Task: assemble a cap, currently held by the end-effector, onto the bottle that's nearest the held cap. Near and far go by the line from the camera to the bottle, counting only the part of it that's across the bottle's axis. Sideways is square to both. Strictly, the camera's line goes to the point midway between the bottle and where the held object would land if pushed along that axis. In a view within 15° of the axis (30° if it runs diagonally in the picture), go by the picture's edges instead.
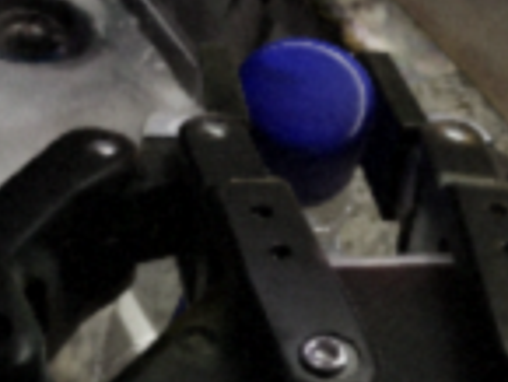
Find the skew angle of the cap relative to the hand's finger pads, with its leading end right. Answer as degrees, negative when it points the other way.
2
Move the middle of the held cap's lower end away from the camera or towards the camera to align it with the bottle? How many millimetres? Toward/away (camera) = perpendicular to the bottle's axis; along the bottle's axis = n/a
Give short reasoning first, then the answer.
Leading end at (291, 149), bottle at (304, 186)
Gap along the axis ≈ 8.3 mm
Pushed straight on, it lands at (280, 171)
Its miss has a component of 2.9 px away from the camera
Scale that way ≈ 3.22 px/mm
Offset = 2.9 / 3.22 = 0.9 mm
Answer: 0.9 mm towards
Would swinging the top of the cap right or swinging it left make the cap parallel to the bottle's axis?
right
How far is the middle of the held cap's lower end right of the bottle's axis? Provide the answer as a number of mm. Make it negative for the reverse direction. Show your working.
Leading end at (291, 149), bottle at (304, 186)
Gap along the axis ≈ 8.3 mm
Pushed straight on, it lands at (280, 171)
Its miss has a component of 28.3 px left
Scale that way ≈ 4.3 px/mm
Offset = 28.3 / 4.3 = 6.6 mm
Answer: -6.6
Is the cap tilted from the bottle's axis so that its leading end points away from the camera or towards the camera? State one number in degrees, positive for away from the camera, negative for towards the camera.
12
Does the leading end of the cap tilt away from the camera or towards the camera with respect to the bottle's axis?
away
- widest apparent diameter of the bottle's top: 108 px
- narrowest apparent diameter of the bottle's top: 80 px
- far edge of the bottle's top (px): (321, 151)
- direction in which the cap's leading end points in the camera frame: [0.00, 0.59, 0.81]
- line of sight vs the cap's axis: 32°
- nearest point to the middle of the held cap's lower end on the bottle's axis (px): (315, 165)
